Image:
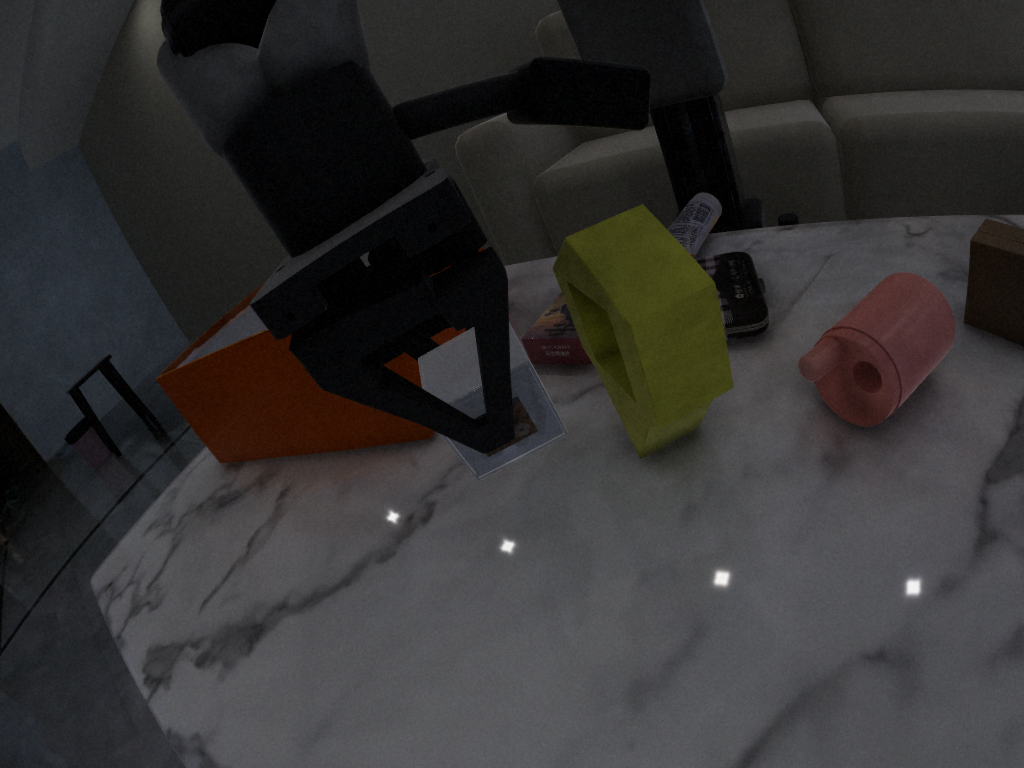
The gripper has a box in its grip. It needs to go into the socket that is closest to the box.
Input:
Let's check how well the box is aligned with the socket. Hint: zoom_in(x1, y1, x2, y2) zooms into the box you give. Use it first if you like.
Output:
zoom_in(440, 240, 690, 490)
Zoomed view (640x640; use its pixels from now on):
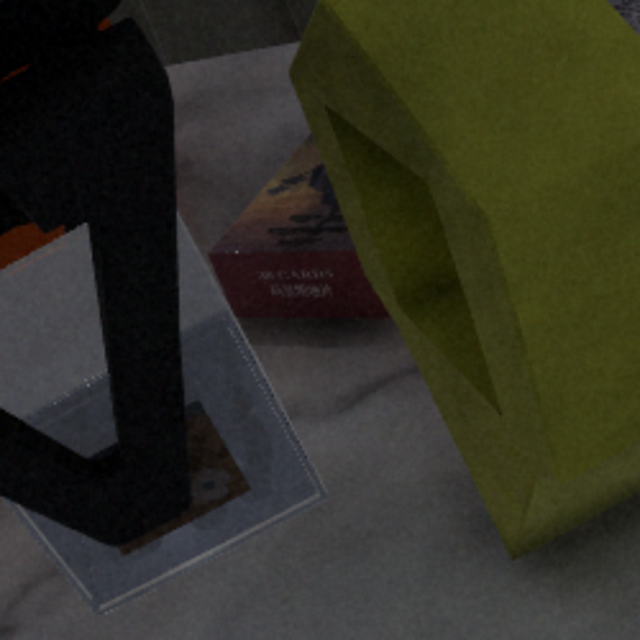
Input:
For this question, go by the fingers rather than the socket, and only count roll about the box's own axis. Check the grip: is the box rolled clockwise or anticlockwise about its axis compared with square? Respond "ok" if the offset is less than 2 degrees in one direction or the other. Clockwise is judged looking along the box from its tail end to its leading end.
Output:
clockwise
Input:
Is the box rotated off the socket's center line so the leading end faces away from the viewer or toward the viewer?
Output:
toward
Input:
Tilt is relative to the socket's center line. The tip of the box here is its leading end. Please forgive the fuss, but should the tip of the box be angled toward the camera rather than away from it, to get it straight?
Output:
No
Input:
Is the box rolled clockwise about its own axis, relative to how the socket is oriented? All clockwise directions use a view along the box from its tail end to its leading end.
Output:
yes
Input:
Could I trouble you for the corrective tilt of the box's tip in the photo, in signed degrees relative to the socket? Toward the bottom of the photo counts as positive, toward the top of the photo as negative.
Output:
+1.6°
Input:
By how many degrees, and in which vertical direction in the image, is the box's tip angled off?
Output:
1.6° up
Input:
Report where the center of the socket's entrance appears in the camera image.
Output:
x=411, y=253
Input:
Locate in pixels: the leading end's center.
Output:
x=244, y=336
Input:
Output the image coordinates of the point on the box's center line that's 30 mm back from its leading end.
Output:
x=85, y=420
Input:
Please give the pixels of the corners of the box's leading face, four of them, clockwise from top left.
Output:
x=161, y=179, x=257, y=356, x=331, y=500, x=228, y=309
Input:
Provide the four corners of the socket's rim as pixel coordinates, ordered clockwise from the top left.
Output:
x=323, y=103, x=428, y=183, x=503, y=417, x=398, y=307
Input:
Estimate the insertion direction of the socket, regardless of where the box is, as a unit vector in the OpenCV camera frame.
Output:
[0.90, -0.44, 0.02]
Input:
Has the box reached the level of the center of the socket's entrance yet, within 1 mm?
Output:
no
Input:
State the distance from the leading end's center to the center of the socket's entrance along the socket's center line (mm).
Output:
31 mm
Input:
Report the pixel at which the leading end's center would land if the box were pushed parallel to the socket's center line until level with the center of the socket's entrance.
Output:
x=411, y=253
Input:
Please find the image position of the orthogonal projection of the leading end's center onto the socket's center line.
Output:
x=244, y=336
